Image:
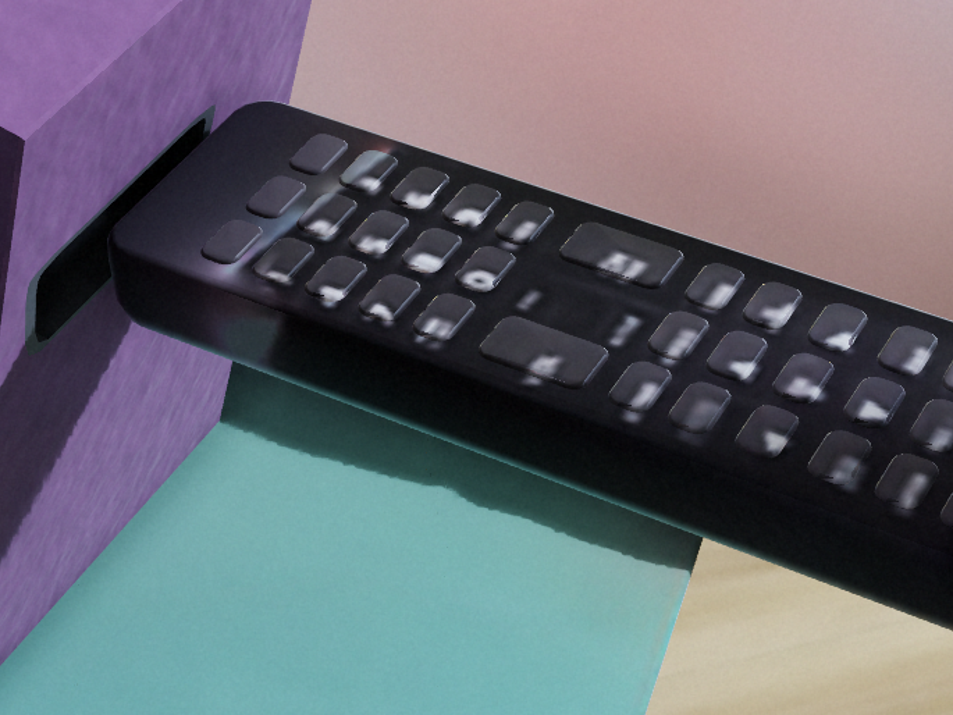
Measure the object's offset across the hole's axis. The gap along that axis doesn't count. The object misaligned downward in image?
No
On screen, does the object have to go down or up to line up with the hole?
Down
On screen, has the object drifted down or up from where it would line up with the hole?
Up
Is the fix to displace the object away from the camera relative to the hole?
No
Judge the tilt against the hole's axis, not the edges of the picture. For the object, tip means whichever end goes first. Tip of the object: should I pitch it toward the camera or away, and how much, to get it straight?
Toward, 10°
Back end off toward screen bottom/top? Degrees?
Toward screen top, 8°
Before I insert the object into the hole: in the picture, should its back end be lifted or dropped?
Dropped
